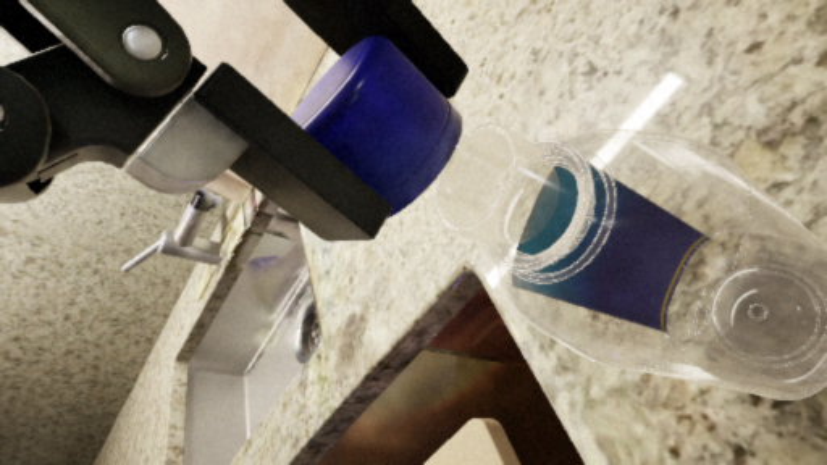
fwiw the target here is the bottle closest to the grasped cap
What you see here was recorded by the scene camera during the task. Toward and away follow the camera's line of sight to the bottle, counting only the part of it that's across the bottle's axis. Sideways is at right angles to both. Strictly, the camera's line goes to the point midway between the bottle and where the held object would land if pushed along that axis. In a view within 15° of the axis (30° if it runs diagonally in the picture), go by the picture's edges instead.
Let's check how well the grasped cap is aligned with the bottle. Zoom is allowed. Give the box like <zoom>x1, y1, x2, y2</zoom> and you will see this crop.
<zoom>280, 10, 580, 310</zoom>
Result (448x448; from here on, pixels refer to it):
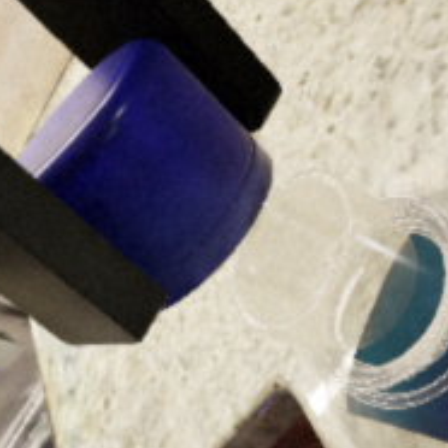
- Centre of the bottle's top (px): (288, 251)
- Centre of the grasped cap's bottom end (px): (191, 232)
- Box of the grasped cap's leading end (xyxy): [117, 149, 274, 319]
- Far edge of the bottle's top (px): (243, 231)
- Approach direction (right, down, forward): [0.78, 0.27, 0.56]
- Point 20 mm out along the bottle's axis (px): (178, 199)
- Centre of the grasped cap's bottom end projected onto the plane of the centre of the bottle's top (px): (256, 260)
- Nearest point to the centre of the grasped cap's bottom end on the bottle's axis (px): (222, 220)
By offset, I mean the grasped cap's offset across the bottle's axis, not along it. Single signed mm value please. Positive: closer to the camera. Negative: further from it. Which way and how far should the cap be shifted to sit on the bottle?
6
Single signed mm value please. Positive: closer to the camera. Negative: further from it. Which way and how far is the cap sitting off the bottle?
-6
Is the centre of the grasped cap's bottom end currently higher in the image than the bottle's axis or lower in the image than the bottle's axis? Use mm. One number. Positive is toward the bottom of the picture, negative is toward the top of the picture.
3
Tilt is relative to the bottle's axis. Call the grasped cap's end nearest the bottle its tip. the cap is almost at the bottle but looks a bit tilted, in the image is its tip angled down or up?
its tip is angled down.
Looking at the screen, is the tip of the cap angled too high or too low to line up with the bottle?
Too low
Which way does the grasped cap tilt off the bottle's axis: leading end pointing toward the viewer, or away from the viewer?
Toward
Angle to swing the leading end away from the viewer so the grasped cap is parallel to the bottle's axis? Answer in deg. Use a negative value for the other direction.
8
